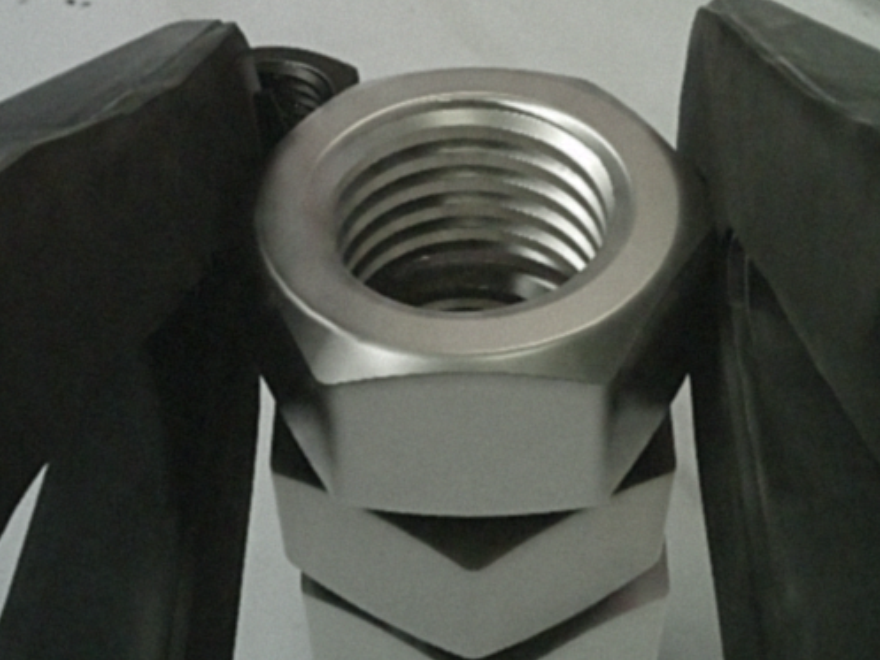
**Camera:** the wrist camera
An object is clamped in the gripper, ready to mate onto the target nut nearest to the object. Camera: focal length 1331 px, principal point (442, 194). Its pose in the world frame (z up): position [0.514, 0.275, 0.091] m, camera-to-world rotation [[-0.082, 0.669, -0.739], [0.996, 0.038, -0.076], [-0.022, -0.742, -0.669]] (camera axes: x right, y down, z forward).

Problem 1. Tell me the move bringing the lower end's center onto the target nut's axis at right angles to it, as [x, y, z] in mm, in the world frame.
[-1.6, -0.4, 0.0]
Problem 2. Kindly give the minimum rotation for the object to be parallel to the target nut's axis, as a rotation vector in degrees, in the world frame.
[-1, 0, 0]
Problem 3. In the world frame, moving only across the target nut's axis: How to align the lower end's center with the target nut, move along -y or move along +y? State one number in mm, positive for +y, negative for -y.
0
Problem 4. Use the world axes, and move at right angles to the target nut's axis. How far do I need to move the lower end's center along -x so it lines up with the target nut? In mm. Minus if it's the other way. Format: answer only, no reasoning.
2
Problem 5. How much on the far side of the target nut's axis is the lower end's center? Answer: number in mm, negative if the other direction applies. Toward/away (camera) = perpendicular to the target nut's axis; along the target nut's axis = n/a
-2
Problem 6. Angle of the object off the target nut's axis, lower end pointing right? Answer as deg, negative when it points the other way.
1
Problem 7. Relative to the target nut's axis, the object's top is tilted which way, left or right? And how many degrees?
left, 1°
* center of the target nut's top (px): (468, 359)
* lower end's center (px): (474, 349)
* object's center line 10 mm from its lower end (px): (468, 224)
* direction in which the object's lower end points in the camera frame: [0.04, 0.74, 0.67]
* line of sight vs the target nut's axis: 41°
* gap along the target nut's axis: 3 mm
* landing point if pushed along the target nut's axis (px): (474, 379)
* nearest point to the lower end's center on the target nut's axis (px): (468, 329)
